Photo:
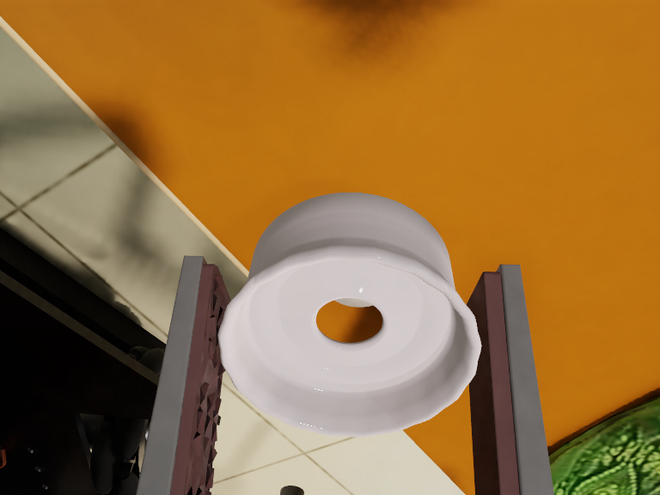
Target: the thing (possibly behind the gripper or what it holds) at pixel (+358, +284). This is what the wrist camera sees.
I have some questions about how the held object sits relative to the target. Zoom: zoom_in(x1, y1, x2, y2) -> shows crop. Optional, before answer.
zoom_in(210, 130, 510, 430)
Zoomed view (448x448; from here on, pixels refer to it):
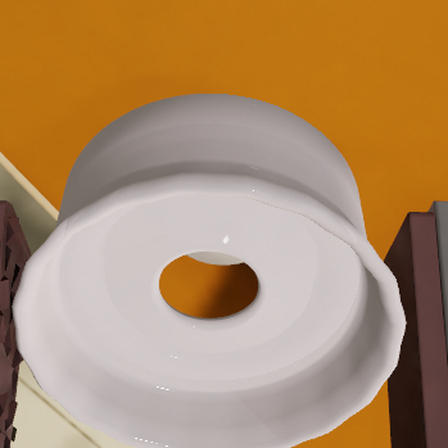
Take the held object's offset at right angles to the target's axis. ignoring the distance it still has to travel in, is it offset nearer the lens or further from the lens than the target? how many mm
nearer the lens, 3 mm
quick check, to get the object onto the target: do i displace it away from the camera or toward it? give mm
away from the camera, 3 mm
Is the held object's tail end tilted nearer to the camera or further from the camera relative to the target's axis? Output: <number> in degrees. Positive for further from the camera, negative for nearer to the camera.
-3
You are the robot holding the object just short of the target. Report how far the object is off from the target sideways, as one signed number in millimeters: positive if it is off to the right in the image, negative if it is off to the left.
-2 mm
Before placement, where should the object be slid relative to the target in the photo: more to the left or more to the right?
It should be slid more to the right.
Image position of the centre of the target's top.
(222, 230)
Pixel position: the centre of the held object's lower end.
(210, 218)
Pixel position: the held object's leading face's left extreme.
(63, 214)
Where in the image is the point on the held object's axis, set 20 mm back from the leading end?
(207, 320)
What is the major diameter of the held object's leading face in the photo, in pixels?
297 px
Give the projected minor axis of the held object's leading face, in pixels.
230 px
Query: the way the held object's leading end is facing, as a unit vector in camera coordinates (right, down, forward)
[0.05, -0.59, 0.80]
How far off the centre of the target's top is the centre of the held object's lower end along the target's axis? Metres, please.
0.001 m
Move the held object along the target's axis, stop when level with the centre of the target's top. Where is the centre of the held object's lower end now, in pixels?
(210, 212)
